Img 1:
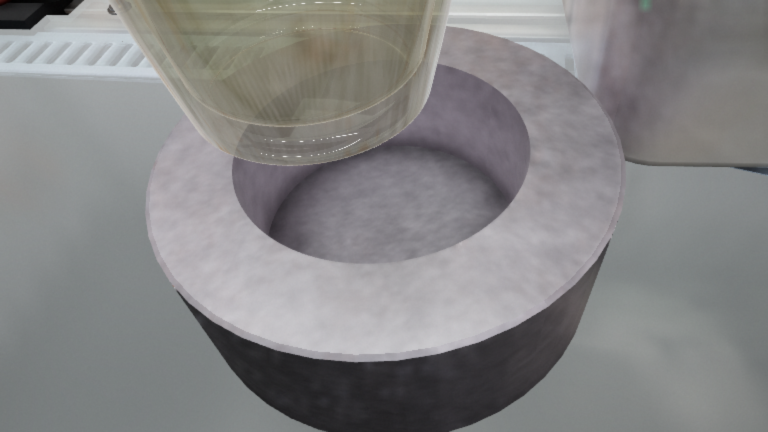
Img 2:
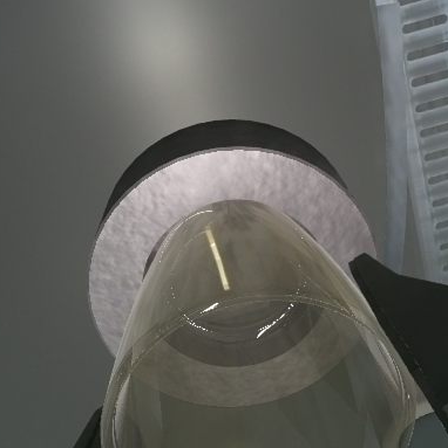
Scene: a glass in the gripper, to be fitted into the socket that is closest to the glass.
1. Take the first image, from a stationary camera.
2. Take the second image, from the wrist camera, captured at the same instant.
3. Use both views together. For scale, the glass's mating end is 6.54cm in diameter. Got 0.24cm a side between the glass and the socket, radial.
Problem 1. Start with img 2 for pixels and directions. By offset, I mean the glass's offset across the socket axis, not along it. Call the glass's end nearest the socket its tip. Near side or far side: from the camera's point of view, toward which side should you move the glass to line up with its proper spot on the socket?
Far side
